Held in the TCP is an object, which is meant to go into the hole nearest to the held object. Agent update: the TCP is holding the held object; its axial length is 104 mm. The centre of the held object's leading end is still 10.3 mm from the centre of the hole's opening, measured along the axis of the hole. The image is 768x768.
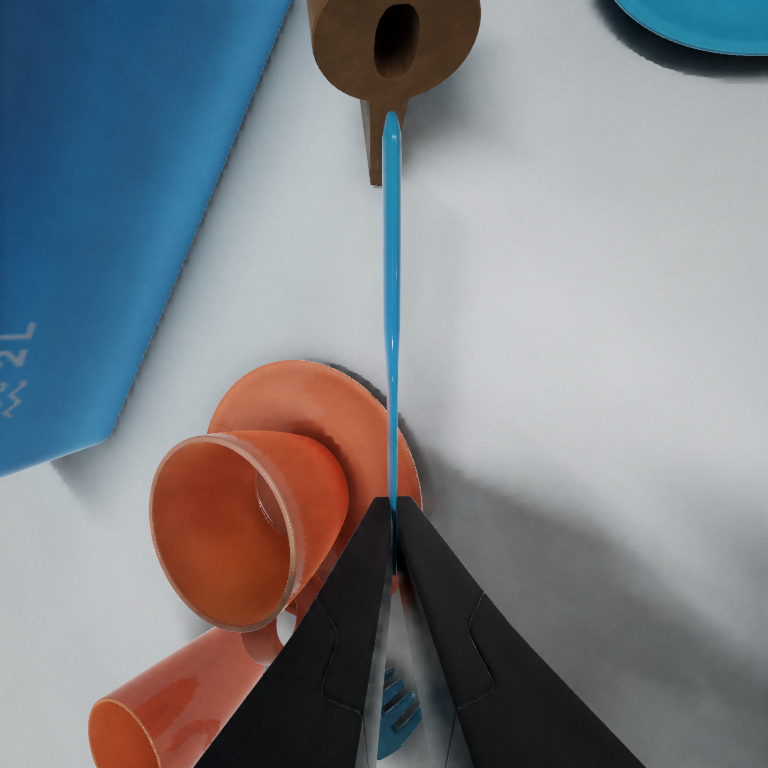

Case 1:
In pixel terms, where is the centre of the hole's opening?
[396, 45]
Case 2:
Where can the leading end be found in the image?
[391, 114]
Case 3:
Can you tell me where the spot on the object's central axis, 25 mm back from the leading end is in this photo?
[391, 242]
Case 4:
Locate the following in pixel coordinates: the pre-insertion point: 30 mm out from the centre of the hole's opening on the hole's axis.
[415, 200]
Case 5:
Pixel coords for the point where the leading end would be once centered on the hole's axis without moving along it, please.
[402, 98]
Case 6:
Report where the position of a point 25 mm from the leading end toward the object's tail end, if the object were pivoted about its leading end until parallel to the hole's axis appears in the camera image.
[406, 236]
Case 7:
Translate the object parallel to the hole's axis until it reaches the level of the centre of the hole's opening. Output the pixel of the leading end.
[385, 64]
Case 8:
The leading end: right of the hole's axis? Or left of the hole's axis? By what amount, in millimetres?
3 mm left
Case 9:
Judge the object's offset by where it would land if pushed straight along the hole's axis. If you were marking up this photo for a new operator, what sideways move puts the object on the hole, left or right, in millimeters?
Right, 3 mm
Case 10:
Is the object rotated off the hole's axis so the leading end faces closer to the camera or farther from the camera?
Closer
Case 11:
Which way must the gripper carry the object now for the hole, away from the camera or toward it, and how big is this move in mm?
Toward the camera, 4 mm.
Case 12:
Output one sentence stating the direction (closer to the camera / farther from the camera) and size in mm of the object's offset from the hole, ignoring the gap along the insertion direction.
The object is 4 mm farther from the camera.
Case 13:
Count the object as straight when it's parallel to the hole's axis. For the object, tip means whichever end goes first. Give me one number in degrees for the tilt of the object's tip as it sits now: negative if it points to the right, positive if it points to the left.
-8°
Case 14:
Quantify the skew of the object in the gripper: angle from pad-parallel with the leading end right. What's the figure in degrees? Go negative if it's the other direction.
1
